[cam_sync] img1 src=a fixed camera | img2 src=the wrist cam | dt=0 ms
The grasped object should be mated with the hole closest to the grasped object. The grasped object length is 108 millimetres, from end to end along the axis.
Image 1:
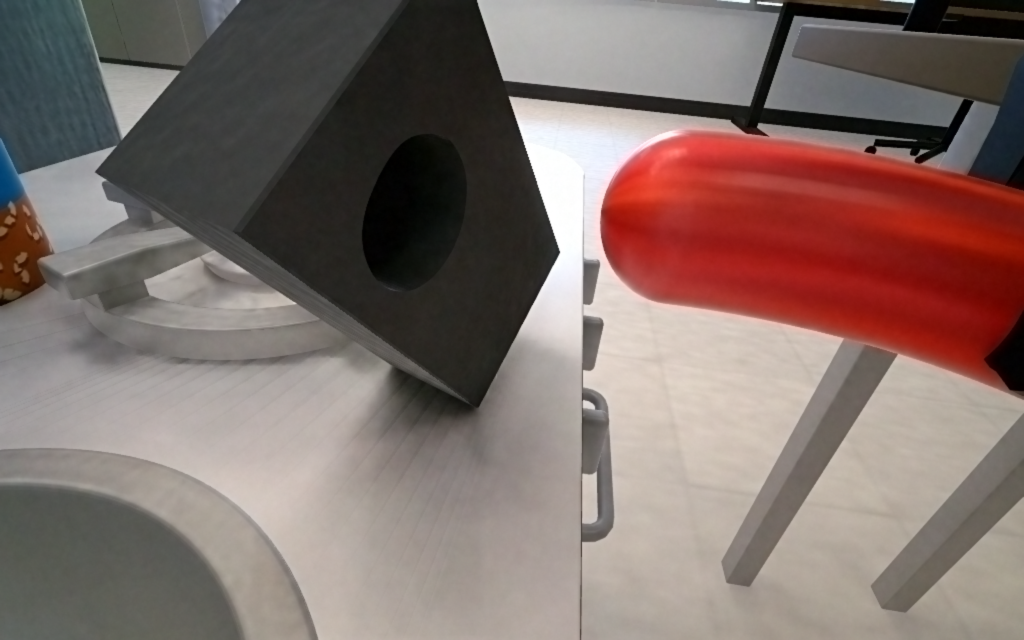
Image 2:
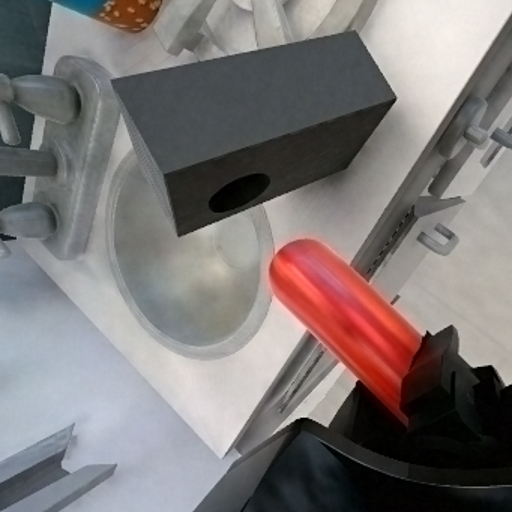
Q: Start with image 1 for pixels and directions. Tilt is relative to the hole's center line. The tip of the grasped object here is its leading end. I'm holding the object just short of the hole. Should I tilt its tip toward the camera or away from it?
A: Away from the camera.
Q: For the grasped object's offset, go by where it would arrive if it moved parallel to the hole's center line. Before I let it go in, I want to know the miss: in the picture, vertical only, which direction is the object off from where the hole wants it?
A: Up
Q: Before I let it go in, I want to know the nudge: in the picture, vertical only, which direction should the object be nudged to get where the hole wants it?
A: Down
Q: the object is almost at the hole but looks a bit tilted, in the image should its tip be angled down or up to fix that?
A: its tip should be angled down.
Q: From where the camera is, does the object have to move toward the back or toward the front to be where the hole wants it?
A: front
